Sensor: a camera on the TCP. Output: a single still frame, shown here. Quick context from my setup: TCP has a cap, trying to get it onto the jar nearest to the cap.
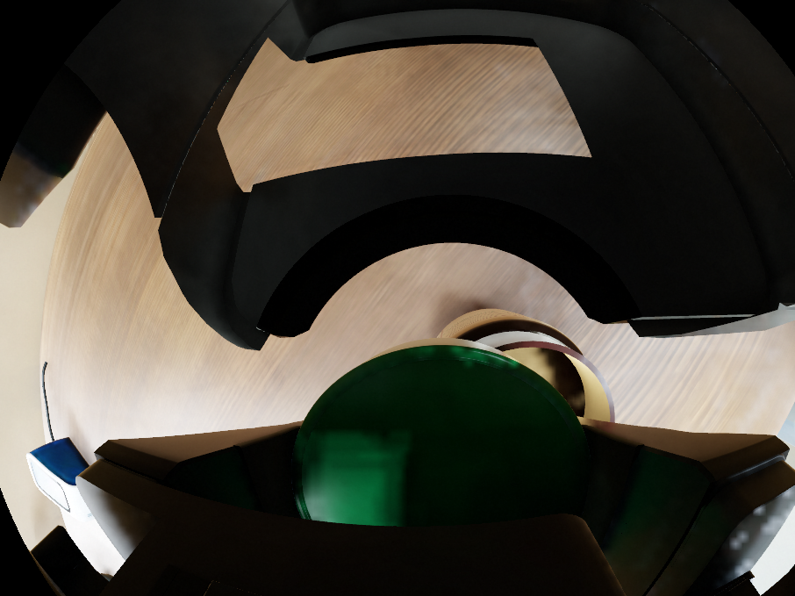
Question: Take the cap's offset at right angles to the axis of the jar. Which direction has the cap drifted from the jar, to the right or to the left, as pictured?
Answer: It has drifted to the left.
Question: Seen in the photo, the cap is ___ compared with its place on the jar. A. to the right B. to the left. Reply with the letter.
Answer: B
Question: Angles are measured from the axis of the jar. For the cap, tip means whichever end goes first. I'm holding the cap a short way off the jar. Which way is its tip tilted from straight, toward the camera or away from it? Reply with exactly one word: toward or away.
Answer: away
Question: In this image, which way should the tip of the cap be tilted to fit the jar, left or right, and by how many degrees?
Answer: Right, 2 degrees
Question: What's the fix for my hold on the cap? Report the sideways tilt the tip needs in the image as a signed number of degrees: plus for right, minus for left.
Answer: 2°
